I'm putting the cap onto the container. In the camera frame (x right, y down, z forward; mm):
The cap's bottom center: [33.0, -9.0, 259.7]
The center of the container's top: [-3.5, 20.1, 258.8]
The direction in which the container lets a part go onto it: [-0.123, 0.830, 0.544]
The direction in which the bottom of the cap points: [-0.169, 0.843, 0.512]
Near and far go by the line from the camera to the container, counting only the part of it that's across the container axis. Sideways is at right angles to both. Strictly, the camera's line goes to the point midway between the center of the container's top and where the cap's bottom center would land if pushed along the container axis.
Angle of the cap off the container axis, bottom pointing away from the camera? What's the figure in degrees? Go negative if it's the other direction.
-2
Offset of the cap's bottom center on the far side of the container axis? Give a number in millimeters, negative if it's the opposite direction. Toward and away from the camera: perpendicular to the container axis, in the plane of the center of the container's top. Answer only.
22
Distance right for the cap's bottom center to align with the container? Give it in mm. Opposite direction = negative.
-30
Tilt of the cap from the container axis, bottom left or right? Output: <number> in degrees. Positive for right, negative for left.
-2
